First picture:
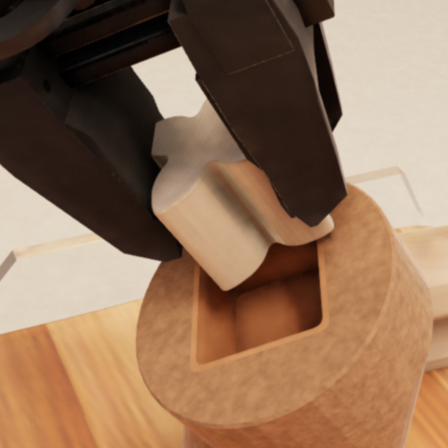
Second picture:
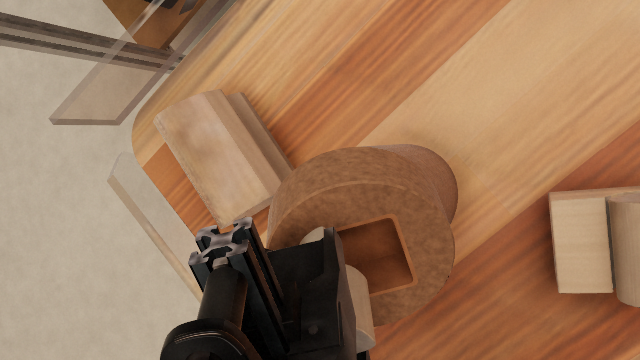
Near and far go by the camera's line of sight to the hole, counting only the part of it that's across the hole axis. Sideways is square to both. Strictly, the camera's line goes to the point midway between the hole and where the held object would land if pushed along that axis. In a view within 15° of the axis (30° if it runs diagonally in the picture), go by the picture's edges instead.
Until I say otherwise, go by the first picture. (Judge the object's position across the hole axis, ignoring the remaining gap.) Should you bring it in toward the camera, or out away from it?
In toward the camera
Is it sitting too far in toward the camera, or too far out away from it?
Too far out away from it
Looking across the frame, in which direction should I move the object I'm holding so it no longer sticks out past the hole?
To the left.
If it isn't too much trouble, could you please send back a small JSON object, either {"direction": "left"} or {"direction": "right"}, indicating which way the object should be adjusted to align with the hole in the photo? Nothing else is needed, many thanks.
{"direction": "left"}
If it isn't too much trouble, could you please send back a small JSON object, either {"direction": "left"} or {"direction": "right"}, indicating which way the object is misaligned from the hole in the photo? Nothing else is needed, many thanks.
{"direction": "right"}
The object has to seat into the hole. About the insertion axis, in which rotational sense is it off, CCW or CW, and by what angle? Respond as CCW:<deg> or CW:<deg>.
CCW:14
